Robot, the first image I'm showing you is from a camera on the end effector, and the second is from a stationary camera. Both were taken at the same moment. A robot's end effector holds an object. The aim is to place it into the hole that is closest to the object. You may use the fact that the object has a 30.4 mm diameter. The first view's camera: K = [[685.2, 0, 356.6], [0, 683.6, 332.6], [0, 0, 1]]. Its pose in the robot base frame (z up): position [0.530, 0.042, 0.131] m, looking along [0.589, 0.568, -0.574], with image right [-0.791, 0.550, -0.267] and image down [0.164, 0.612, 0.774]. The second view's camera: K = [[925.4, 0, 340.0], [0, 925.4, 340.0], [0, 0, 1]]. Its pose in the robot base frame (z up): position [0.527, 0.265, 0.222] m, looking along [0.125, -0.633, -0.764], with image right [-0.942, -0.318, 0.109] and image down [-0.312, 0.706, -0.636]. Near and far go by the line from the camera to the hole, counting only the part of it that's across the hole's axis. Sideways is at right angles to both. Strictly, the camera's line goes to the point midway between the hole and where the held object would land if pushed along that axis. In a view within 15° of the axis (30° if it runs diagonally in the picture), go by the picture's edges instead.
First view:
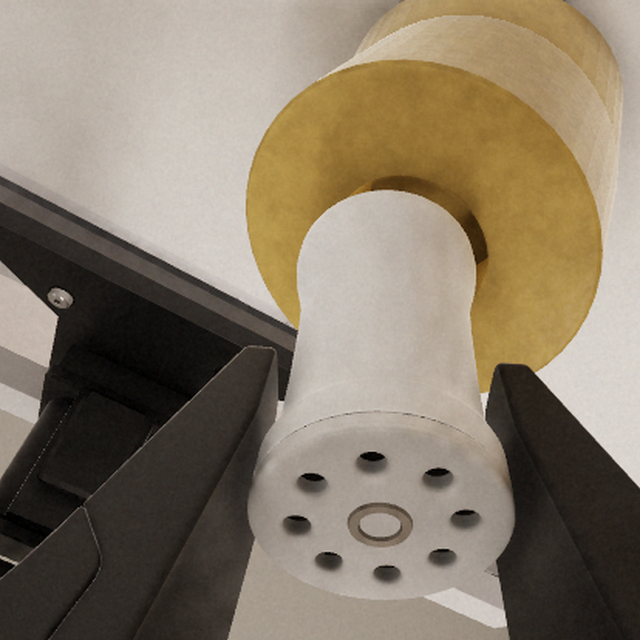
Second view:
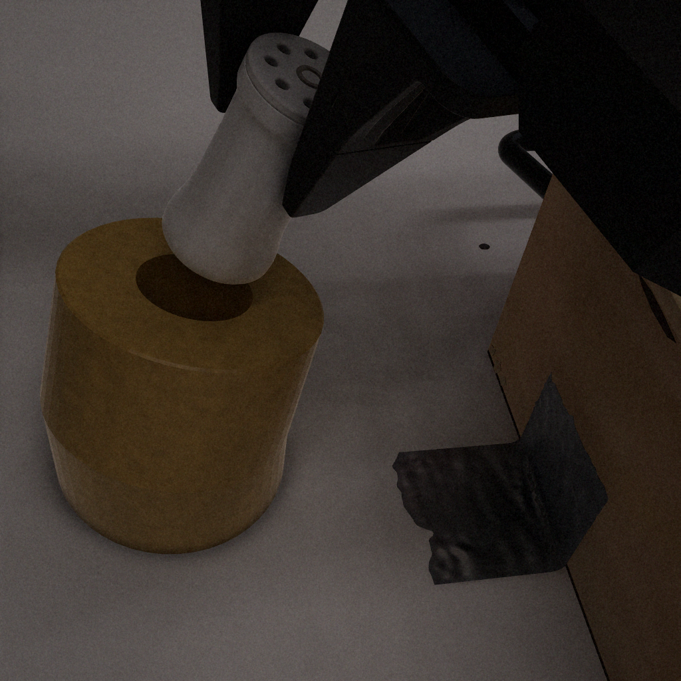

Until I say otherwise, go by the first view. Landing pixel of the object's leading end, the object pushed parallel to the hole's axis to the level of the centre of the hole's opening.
[408, 235]
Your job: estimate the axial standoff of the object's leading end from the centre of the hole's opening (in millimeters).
13 mm
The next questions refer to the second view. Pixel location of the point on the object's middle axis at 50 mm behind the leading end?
[300, 96]
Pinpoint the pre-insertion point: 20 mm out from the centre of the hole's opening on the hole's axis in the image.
[210, 220]
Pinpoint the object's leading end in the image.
[216, 241]
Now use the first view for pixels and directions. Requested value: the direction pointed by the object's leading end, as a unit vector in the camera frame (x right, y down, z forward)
[0.05, -0.59, 0.81]
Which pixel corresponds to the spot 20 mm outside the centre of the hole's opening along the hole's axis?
[372, 305]
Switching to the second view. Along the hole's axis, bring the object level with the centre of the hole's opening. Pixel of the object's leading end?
[206, 283]
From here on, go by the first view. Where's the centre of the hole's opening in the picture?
[407, 252]
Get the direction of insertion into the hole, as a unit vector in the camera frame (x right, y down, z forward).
[0.36, -0.54, 0.76]
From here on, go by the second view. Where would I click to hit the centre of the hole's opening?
[195, 286]
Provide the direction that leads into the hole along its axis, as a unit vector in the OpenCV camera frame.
[-0.27, 0.79, 0.55]
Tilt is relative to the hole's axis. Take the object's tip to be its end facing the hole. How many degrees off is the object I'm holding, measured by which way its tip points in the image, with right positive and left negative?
-12°
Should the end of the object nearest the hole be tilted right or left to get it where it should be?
right
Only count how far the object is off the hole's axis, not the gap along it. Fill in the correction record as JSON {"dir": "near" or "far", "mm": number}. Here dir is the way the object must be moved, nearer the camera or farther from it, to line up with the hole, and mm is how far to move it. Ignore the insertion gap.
{"dir": "near", "mm": 3}
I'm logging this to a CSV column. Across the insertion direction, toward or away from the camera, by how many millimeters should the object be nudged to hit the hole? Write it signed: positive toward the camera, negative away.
3
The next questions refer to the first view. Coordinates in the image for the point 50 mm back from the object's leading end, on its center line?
[380, 486]
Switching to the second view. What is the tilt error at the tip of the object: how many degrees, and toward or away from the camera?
14° away from the camera
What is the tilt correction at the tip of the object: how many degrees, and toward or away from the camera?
14° toward the camera
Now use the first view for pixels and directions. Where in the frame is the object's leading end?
[386, 267]
